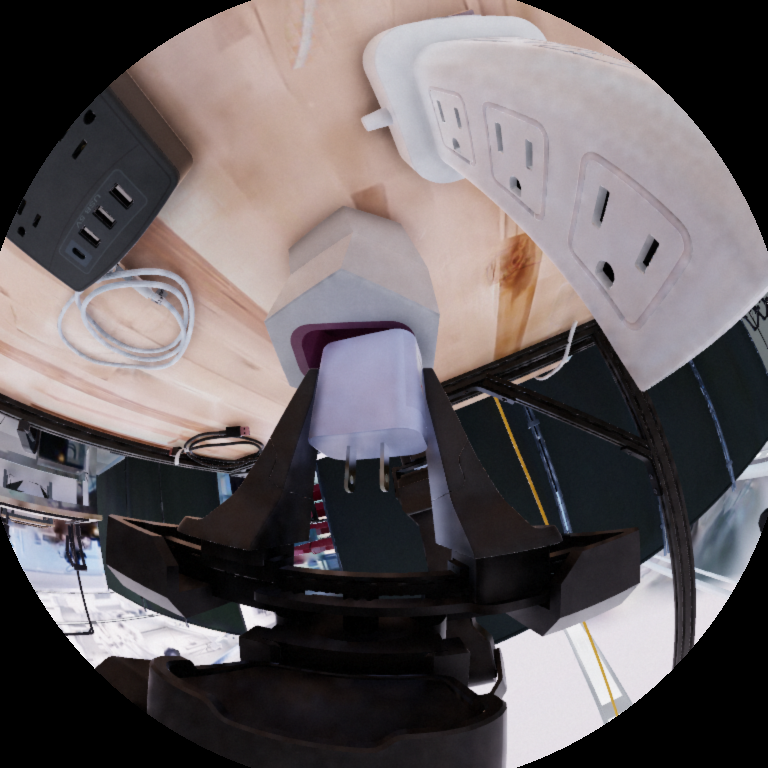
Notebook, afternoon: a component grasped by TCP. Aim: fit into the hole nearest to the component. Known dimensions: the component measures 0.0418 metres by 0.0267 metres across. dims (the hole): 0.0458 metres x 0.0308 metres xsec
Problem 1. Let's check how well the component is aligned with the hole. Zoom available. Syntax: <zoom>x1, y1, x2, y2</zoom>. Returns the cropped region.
<zoom>270, 300, 520, 550</zoom>
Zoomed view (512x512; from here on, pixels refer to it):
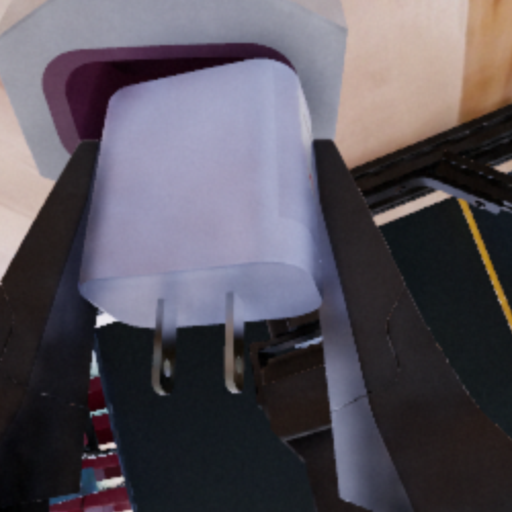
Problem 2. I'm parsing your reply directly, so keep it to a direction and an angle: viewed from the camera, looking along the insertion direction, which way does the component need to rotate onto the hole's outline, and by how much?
clockwise 14.8°
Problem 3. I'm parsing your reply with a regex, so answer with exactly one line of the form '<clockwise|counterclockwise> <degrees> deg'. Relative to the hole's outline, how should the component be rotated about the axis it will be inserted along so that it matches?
clockwise 14.8 deg
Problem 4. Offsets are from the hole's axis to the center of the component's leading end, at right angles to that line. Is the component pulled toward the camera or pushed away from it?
pulled
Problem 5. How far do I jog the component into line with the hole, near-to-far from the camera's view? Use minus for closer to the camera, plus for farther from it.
+3.3 mm
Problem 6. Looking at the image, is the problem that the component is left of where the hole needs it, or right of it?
It's right of it.
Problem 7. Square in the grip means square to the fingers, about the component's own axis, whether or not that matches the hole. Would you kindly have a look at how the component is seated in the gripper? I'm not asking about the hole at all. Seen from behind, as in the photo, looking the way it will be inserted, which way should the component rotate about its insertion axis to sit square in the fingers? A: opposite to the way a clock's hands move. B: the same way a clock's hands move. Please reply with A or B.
B
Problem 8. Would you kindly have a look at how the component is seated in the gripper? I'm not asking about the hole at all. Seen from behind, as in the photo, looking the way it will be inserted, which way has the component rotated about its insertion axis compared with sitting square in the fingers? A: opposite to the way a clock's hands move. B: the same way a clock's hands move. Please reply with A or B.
A
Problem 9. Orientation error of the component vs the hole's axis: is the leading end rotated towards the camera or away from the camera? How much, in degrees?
towards, 7.0°
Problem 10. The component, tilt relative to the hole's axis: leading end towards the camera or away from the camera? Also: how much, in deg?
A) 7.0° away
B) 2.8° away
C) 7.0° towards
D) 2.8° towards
C
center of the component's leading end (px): (209, 112)
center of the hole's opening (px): (170, 113)
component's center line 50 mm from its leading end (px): (199, 339)
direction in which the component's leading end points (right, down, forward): [0.01, -0.83, 0.56]
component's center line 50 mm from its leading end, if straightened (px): (197, 326)
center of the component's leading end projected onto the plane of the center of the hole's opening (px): (209, 106)
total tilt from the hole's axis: 7.0°
